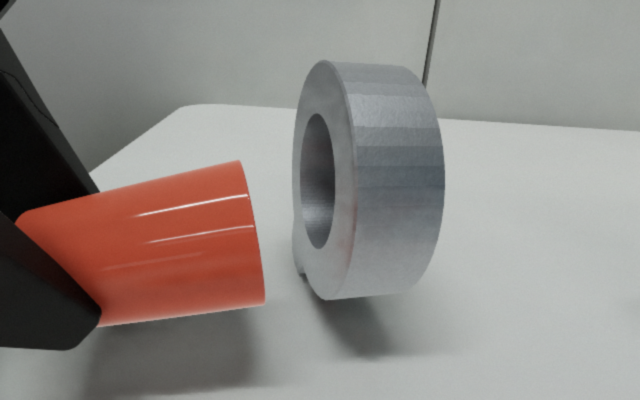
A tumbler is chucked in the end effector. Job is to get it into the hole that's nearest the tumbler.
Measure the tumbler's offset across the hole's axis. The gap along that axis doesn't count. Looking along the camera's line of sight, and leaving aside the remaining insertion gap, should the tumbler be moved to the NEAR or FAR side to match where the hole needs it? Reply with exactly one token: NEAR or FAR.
FAR

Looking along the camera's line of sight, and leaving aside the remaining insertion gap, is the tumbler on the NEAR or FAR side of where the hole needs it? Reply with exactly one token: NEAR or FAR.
NEAR

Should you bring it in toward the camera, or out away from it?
Out away from it

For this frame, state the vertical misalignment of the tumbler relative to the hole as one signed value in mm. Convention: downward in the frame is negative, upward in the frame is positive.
-15 mm

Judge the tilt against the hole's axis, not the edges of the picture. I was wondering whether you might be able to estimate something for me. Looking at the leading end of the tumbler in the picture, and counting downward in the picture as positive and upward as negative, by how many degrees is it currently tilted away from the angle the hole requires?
-8°

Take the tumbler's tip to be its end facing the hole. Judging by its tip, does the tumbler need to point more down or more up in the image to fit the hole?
down

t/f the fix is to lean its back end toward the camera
true

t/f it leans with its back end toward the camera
false

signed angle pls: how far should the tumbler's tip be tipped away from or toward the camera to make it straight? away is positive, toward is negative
+2°
